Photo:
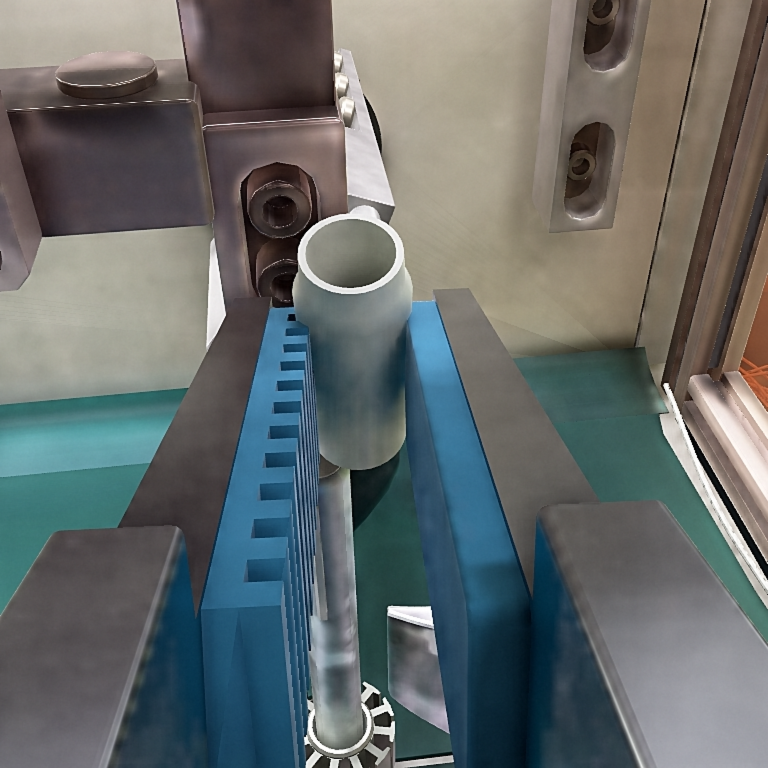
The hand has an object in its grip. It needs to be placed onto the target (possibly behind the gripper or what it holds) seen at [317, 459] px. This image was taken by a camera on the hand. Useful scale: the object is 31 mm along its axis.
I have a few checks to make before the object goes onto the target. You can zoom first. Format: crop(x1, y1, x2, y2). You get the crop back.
crop(150, 140, 550, 540)
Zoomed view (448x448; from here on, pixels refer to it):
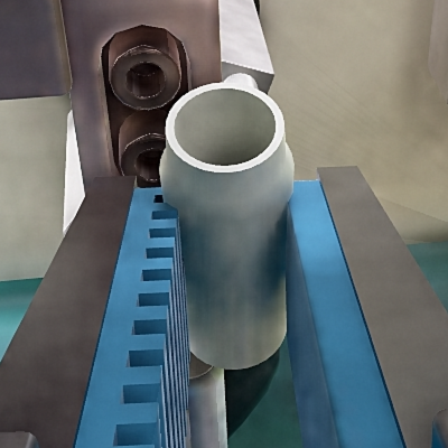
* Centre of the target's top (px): [187, 357]
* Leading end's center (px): [233, 324]
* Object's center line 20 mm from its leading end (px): [228, 207]
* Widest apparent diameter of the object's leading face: 107 px
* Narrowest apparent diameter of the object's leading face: 92 px
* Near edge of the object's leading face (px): [237, 371]
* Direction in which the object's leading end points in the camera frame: [0.00, 0.54, 0.84]
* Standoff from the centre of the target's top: 4.2 mm
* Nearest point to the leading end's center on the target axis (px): [185, 328]
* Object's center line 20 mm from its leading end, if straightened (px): [227, 160]
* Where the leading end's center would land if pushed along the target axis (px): [235, 353]

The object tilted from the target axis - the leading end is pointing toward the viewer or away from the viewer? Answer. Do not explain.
Away

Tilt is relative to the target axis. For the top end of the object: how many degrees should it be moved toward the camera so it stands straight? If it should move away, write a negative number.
-18°

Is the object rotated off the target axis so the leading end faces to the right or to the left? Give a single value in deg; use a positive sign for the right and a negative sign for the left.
1
